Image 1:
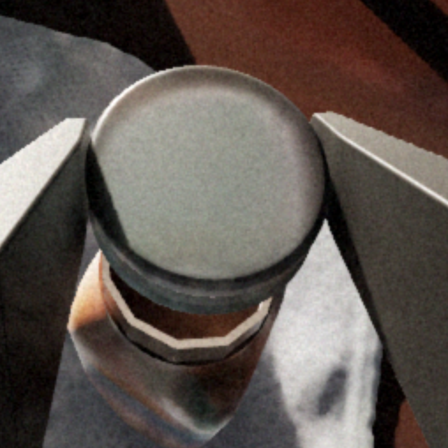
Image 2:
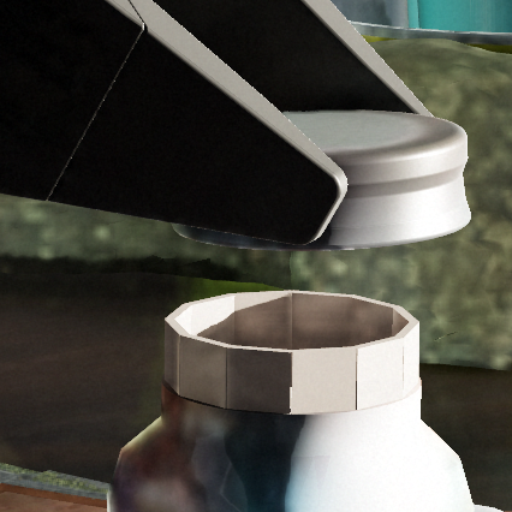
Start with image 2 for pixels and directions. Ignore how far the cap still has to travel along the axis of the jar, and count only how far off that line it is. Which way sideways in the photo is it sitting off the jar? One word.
right
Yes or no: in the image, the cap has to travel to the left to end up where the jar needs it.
Yes
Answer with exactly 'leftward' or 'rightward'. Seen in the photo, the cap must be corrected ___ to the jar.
leftward
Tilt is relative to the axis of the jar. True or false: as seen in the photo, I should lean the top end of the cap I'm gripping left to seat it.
False
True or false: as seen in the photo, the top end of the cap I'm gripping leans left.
True
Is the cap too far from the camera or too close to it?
Too close to the camera, by 2.5 mm.
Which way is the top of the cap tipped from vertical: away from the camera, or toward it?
away
